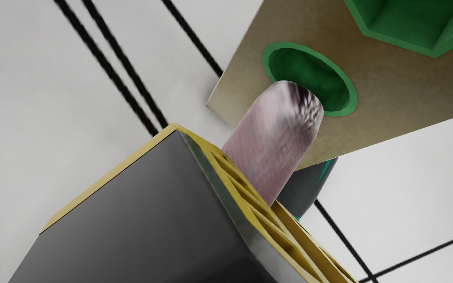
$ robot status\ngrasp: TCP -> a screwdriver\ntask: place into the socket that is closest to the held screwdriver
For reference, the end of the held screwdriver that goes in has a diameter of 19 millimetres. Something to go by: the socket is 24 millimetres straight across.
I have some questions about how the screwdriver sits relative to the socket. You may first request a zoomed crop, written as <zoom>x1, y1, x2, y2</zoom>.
<zoom>200, 0, 400, 200</zoom>
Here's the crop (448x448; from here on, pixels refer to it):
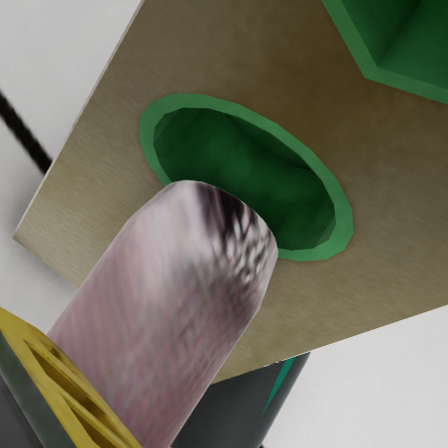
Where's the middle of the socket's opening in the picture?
[240, 182]
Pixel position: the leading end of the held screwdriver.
[226, 213]
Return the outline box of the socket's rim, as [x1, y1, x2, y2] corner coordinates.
[153, 108, 335, 250]
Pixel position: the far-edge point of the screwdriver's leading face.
[212, 235]
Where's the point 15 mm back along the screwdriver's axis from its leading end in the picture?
[162, 309]
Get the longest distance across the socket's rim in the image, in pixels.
206
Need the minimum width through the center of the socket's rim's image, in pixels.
103
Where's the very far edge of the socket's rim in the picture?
[214, 221]
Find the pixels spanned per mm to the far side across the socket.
4.3
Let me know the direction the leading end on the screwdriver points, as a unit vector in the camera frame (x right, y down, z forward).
[0.56, -0.79, 0.25]
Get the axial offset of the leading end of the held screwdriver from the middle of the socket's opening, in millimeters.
1.0
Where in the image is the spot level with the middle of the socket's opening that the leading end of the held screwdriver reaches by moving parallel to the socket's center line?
[231, 207]
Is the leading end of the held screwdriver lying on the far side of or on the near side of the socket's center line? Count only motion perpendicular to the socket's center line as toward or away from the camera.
far side
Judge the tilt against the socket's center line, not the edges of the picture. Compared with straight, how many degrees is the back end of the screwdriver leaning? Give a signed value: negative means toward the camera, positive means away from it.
+2°
